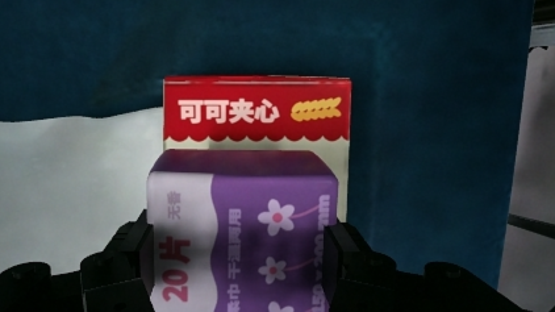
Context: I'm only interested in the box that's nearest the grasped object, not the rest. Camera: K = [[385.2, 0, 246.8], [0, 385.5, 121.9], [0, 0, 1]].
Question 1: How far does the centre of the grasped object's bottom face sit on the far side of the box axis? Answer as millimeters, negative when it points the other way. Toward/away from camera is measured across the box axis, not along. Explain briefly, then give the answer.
Leading end at (236, 229), box at (256, 218)
Gap along the axis ≈ 29.6 mm
Pushed straight on, it lands at (235, 205)
Its miss has a component of 15.0 px nearer to the camera
Scale that way ≈ 1.77 px/mm
Offset = 15.0 / 1.77 = 8.5 mm
Answer: -8.5
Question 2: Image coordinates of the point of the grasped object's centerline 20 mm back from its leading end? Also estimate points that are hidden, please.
(236, 249)
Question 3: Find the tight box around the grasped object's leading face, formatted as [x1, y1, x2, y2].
[160, 148, 314, 304]
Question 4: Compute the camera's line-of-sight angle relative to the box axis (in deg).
23
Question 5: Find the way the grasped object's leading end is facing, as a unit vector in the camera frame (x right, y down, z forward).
[-0.02, -0.14, 0.99]
